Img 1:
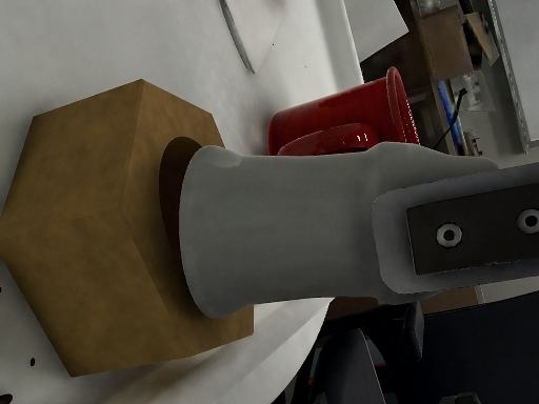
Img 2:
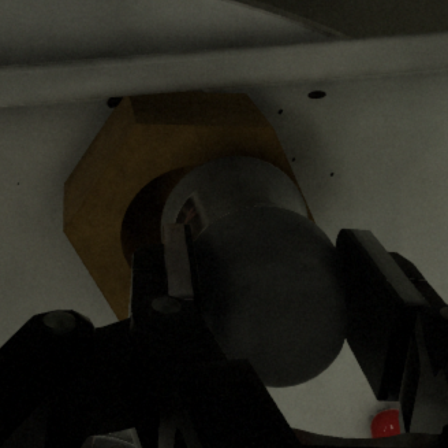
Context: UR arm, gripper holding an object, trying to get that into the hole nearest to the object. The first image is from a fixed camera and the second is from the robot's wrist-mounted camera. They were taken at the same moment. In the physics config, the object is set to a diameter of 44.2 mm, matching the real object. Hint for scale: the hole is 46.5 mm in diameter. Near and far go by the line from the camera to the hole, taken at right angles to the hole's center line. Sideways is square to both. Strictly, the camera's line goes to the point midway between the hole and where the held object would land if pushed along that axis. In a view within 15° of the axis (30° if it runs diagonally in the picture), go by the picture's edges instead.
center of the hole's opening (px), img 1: (203, 216)
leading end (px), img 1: (211, 231)
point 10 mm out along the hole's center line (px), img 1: (235, 208)
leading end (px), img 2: (233, 226)
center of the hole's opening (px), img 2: (194, 233)
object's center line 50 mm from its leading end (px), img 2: (264, 292)
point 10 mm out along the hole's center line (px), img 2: (199, 249)
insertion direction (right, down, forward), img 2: [-0.08, -0.40, 0.91]
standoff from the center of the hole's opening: 6 mm
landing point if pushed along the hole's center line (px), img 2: (228, 217)
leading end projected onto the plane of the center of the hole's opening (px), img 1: (190, 236)
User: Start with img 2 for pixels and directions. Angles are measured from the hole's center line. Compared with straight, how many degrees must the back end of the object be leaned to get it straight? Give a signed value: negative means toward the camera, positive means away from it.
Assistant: +11°
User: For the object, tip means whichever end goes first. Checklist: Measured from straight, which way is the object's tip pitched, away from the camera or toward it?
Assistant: The tip is pitched 11° away from the camera.
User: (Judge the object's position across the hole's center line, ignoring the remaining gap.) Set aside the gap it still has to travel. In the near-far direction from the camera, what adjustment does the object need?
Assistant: Move it farther from the camera.
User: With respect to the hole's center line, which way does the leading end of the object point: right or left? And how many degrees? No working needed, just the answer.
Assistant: right, 1 deg
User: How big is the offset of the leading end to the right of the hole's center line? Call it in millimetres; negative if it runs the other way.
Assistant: 12
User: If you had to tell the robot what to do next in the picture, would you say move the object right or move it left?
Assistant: I'd say move it left.
